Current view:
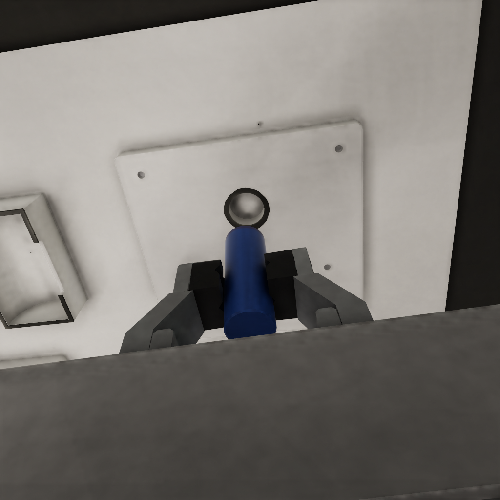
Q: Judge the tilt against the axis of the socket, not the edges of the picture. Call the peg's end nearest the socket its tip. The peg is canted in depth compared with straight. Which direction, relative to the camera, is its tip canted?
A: Toward the camera
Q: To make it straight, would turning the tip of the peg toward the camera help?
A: No
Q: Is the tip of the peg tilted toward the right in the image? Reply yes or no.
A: no
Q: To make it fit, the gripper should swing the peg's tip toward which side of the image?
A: Right
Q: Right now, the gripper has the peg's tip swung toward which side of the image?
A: Left
